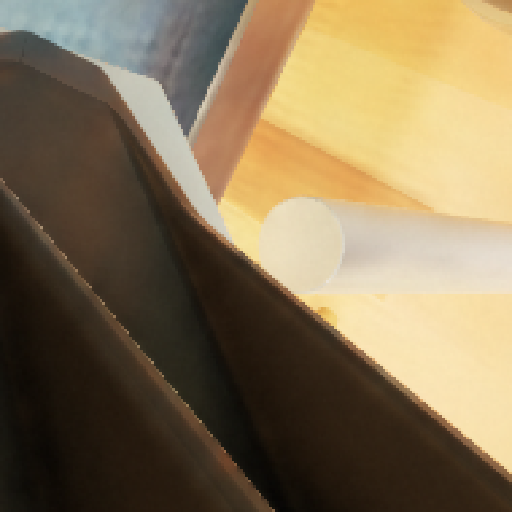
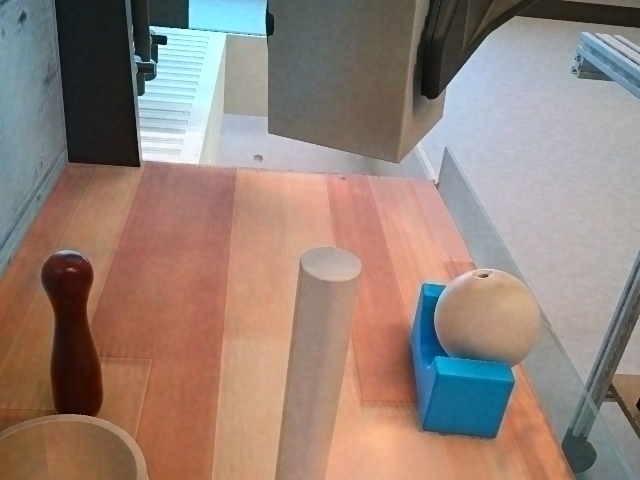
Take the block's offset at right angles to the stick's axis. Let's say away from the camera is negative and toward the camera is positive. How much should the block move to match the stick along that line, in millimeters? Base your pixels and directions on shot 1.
+3.0 mm
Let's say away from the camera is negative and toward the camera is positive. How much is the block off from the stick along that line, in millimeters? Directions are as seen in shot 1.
-3.0 mm
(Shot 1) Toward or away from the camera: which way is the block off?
Away from the camera
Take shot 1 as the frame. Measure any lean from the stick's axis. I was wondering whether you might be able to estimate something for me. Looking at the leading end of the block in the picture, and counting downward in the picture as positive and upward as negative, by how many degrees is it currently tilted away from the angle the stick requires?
+3.4°
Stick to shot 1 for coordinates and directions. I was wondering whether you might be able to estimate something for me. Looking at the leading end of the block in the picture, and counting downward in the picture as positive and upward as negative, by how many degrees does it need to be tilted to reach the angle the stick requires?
-3.4°
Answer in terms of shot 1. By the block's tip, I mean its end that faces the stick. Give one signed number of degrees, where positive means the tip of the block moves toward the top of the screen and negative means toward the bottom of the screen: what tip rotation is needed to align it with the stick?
3.4
